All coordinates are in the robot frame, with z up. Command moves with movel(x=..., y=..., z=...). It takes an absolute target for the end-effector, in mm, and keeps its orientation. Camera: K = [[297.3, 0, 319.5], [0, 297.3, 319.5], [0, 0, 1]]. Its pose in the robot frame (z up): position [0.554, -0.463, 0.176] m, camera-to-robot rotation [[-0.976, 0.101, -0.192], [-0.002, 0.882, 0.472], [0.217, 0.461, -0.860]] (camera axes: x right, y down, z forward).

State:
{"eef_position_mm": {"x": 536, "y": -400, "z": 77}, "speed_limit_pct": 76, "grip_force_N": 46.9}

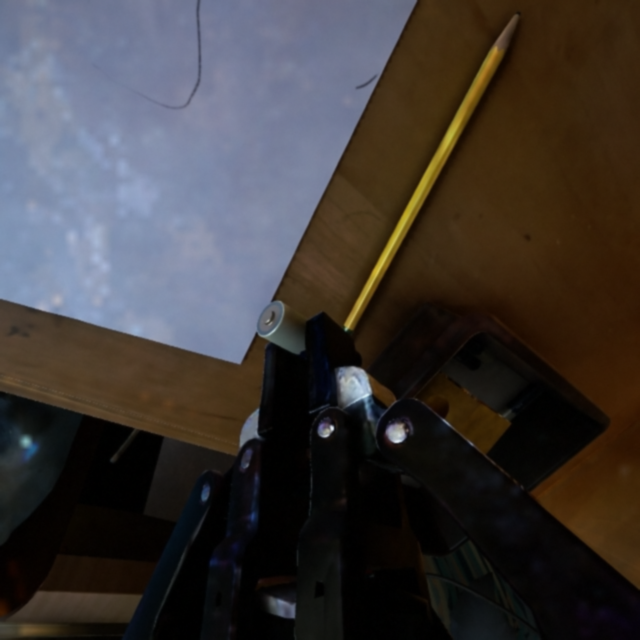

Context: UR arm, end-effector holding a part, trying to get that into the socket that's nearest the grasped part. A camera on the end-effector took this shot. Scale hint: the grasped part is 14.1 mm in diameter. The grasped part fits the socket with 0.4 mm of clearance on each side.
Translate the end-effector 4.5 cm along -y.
movel(x=536, y=-445, z=77)
